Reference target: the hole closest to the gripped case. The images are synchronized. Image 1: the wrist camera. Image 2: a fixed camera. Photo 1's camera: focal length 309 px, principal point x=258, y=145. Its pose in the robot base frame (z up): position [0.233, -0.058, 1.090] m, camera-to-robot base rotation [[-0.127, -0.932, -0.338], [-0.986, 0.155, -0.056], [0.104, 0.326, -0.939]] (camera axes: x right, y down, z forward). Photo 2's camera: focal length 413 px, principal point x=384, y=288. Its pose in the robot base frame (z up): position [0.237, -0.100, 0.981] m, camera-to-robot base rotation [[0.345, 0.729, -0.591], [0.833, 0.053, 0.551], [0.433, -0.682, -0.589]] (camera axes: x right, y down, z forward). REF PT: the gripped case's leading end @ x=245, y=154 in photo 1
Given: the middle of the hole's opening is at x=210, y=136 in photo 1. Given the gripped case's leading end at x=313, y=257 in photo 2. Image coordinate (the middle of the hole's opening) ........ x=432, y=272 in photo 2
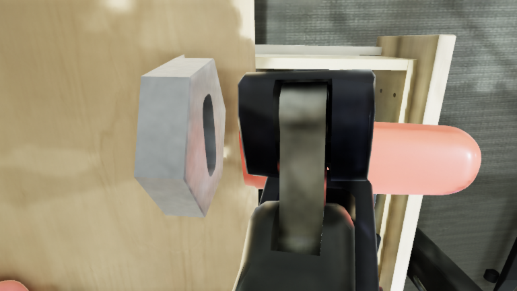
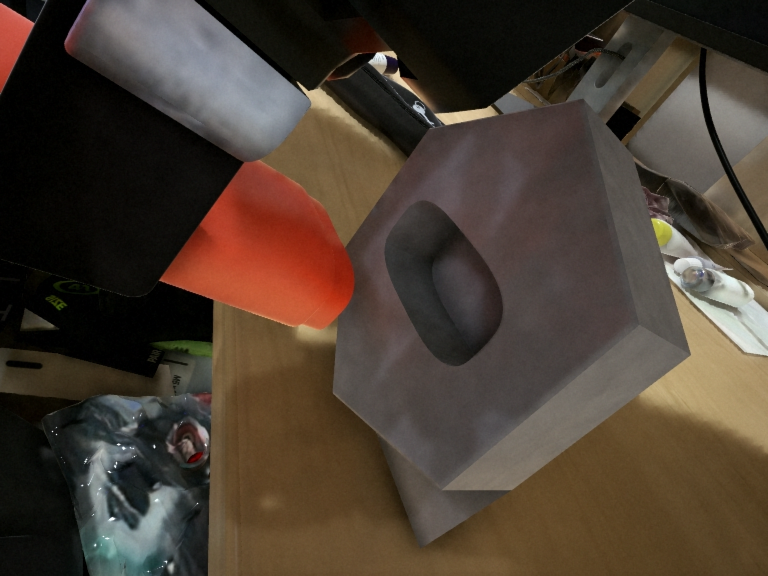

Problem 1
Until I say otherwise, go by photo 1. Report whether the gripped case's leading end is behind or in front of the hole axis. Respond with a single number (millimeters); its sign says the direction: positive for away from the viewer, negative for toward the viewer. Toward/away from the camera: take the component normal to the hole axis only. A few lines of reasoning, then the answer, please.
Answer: Photo 1: leading end at x=245, y=154, hole at x=210, y=136
Photo 2: leading end at x=313, y=257, hole at x=432, y=272
Let g be the gap along the axis, d the offset away from photo 1's camera, and s the offset downward in photo 1
s ≈ 8.8 mm
In photo 1 it looks 20.7 mm out along the axis: 0.97 g + 0.25 d - 0.01 s = 20.7
In photo 2 it looks 8.1 mm across the axis (down is positive): 0.65 d - 0.76 s = 8.1
Solving: g = 15.6 mm, d = 22.8 mm
Answer: 22.8

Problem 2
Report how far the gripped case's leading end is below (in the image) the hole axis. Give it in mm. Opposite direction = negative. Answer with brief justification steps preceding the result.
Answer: Leading end at x=245, y=154, hole at x=210, y=136
Gap along the axis ≈ 15.5 mm
Pushed straight in, it lands at x=219, y=152
Its miss has a component of 16.0 px toward the bottom of the picture
Scale that way ≈ 1.81 px/mm
Offset = 16.0 / 1.81 = 8.8 mm
Answer: 8.8

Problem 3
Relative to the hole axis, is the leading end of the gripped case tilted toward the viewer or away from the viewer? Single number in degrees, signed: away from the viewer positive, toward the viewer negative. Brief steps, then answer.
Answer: If it were straight, the gripped case would be seen about 82° from end-on
It's seen about 73° from end-on
Its tail end leans 82 - 73 = 9° toward the viewer, so its leading end points away from the viewer
Answer: 9

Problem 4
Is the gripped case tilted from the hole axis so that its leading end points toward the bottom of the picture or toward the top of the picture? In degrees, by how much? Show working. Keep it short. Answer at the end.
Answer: Leading end at x=245, y=154
50 mm back along its center line: x=333, y=157
If it were straight, that would be at x=332, y=157
The difference has a component of 0.7 px toward the top of the picture
At about 1.8 px/mm, that's 0.7 / 1.8 = 0.4 mm
Its tail end leans asin(0.4 / 50) = 0° that way
Answer: 0°

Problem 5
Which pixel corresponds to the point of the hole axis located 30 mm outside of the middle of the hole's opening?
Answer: x=268, y=138

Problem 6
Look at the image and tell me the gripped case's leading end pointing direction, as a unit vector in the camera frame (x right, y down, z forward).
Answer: [-0.97, -0.03, 0.25]

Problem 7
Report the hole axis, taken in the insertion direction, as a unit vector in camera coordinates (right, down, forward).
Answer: [-0.99, -0.04, 0.10]

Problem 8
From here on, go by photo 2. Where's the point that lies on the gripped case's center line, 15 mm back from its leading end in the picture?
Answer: x=258, y=230

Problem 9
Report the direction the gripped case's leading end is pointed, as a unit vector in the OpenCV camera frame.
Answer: [0.66, 0.33, 0.68]

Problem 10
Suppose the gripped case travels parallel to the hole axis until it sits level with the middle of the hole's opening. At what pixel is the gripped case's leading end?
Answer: x=365, y=277

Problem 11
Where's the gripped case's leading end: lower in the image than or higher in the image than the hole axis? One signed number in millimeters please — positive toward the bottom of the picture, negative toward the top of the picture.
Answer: 6.9

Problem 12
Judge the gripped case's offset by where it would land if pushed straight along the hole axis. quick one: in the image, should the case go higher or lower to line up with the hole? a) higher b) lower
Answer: a
